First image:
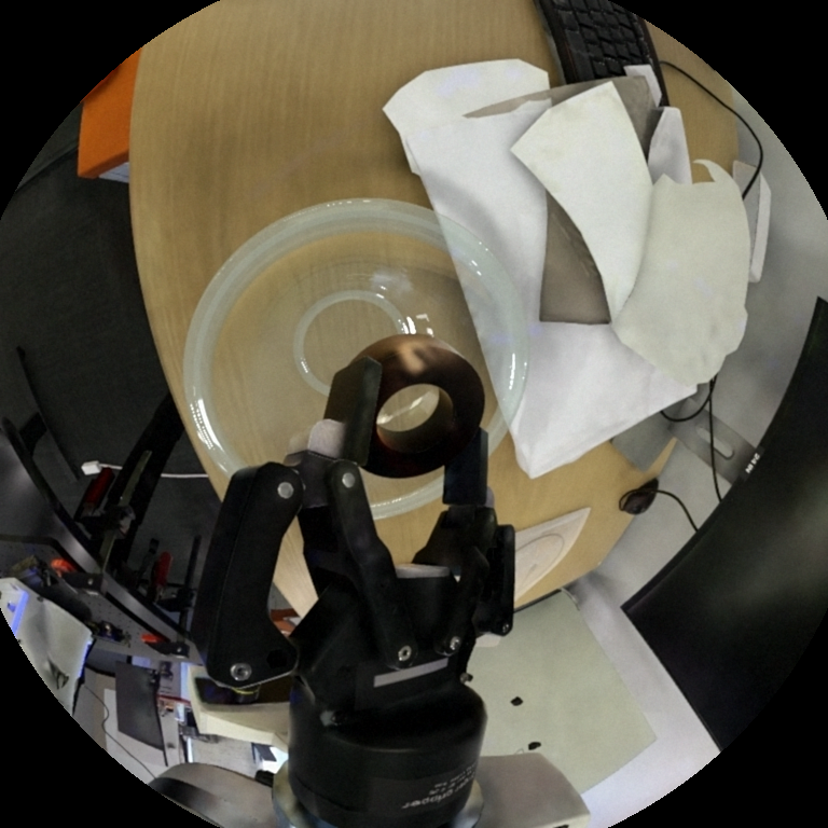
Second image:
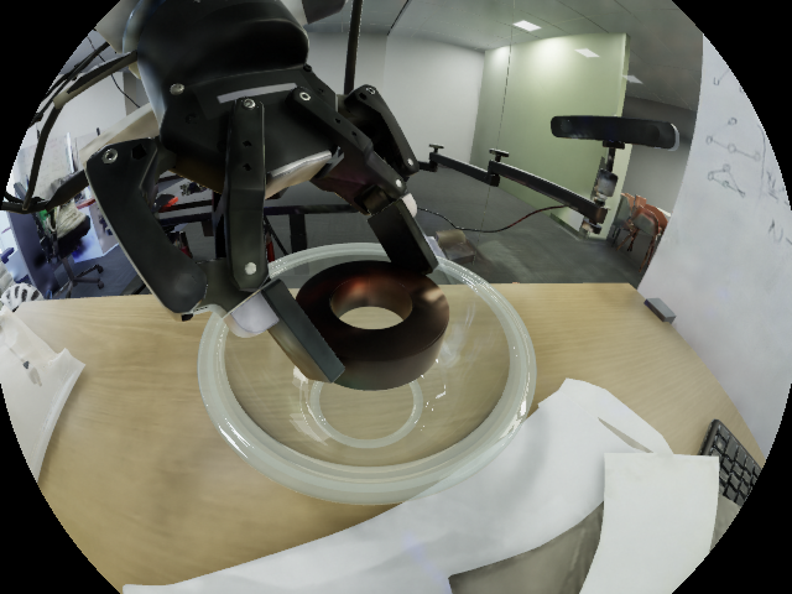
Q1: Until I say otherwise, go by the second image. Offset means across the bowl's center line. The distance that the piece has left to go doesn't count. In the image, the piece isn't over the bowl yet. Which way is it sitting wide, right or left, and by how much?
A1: Right, 2 mm

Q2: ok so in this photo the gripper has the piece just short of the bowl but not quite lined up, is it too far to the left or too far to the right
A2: too far to the right

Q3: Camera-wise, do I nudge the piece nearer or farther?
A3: farther

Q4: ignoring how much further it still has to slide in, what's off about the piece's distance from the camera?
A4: it's too close
